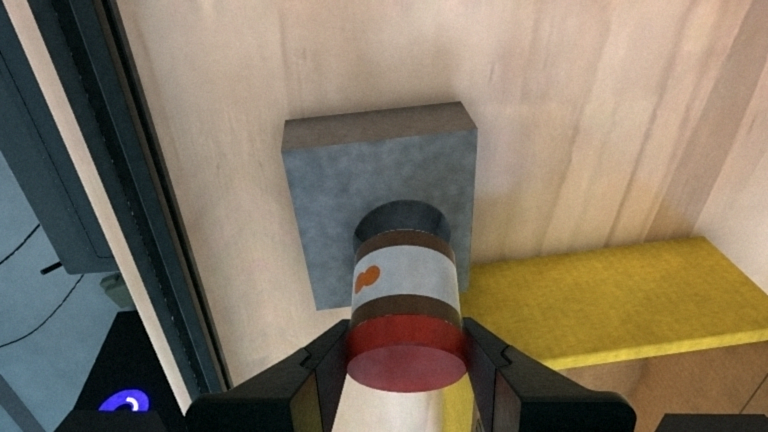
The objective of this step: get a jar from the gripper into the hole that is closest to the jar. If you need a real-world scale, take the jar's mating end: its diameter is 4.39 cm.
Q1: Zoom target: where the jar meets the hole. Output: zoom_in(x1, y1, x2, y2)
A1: zoom_in(220, 112, 540, 432)
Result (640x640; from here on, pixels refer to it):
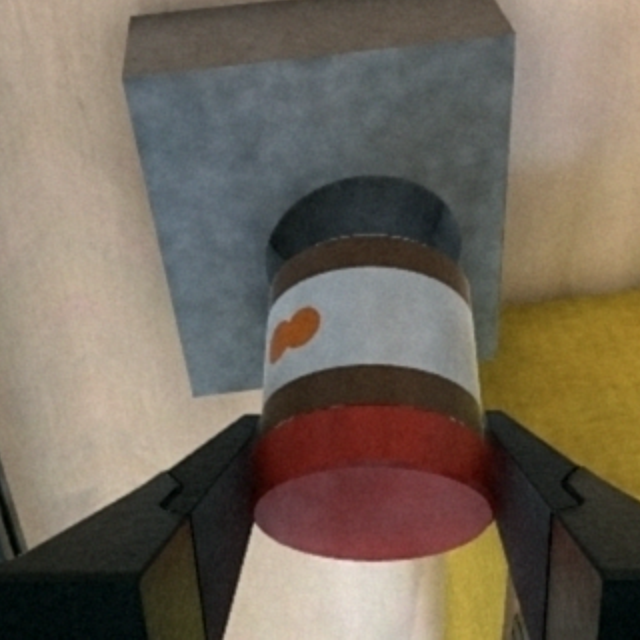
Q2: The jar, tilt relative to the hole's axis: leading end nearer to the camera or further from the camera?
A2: nearer
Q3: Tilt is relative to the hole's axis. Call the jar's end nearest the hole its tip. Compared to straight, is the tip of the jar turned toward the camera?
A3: Yes
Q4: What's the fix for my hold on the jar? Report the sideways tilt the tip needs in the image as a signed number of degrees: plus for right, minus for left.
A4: -10°
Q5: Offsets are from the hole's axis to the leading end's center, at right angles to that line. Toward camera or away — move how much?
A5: 3 mm toward the camera.
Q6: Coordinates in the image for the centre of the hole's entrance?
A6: [364, 256]
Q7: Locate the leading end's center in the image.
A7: [369, 290]
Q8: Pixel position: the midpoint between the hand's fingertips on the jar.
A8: [372, 417]
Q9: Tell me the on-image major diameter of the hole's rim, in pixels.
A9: 197 px
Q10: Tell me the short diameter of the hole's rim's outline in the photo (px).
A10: 150 px
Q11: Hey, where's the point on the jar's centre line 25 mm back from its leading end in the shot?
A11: [370, 390]
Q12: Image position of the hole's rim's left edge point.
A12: [267, 278]
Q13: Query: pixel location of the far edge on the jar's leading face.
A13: [384, 342]
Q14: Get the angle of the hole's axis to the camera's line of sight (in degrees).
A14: 40 degrees
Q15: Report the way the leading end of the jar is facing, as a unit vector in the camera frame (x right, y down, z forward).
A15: [0.02, -0.76, 0.65]
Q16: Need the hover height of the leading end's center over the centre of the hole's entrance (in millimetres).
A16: 8 mm
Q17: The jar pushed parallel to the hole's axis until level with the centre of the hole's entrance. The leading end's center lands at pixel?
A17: [364, 268]
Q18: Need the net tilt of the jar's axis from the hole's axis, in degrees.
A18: 15 degrees
